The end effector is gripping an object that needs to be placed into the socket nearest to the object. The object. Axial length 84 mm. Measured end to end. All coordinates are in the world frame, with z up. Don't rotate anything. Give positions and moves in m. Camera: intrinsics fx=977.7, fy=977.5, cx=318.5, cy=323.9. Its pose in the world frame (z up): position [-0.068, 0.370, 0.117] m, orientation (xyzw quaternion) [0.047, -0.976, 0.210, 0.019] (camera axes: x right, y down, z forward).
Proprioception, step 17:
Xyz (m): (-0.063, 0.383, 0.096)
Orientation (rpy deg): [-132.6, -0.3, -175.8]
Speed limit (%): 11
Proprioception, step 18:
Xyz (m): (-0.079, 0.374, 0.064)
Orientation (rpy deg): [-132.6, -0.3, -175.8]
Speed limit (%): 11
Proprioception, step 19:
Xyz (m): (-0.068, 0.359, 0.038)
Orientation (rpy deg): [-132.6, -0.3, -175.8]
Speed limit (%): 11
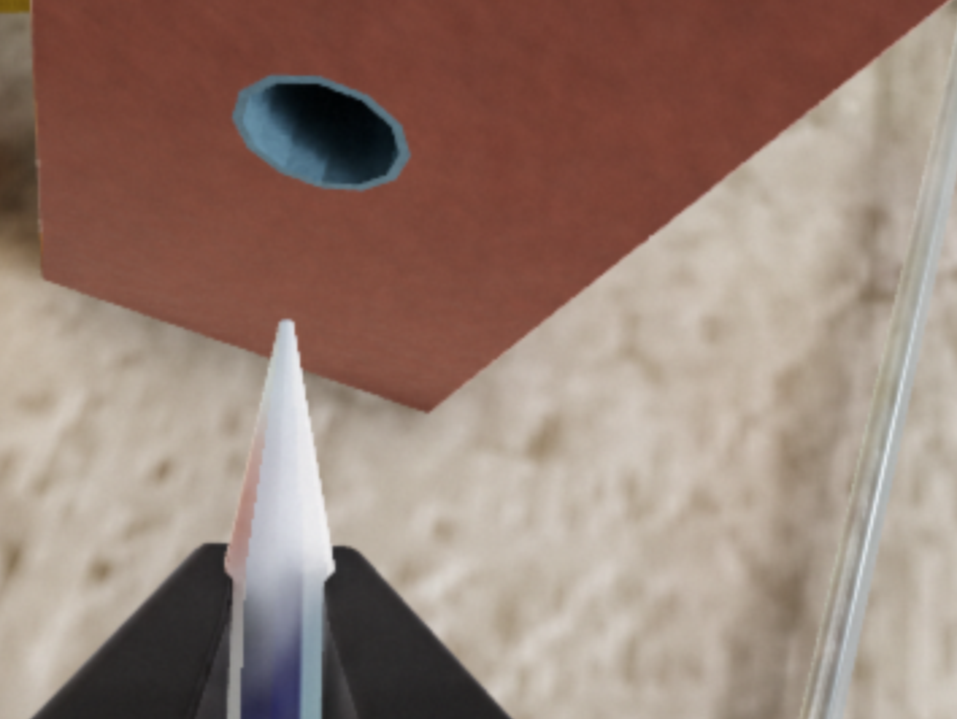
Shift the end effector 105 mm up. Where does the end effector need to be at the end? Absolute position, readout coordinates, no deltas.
(-0.068, 0.359, 0.143)
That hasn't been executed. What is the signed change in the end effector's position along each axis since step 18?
(0.011, -0.015, -0.026)
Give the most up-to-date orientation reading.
[-132.6, -0.3, -175.8]
